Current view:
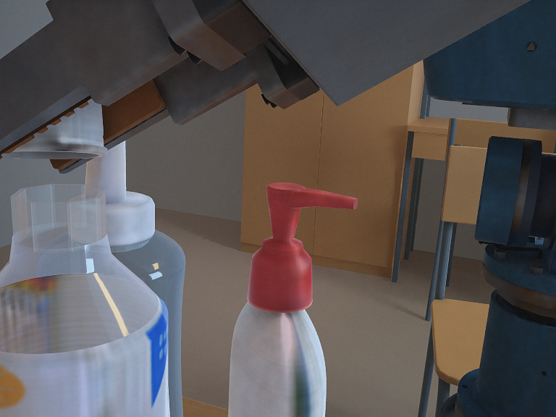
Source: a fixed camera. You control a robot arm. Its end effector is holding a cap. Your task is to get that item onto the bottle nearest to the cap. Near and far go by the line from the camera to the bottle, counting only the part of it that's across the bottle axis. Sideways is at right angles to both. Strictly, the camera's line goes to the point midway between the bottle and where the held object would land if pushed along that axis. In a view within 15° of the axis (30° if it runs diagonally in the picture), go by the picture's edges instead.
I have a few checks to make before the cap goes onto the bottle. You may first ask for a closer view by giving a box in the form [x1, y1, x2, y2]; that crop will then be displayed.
[0, 80, 170, 250]
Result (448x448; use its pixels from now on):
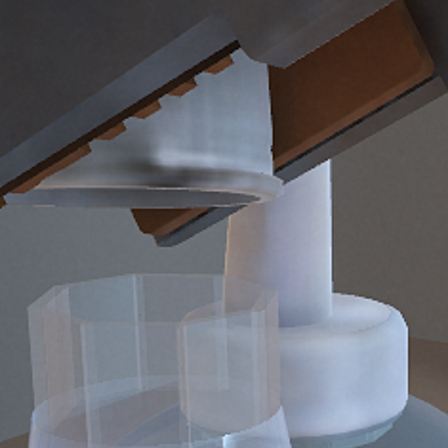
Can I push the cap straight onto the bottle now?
No. Swing the cap's upper end 14° towards the camera, pivoting on its lower end. Shift the cap 2.6 mm right and 3.3 mm away from the camera. Then guide it straight on.
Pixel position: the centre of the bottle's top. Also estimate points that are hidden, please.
[157, 298]
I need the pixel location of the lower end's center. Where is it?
[124, 198]
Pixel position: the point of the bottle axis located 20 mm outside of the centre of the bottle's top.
[148, 104]
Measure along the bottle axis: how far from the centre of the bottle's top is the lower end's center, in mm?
11.1 mm
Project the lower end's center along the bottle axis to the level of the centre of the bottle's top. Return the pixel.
[130, 306]
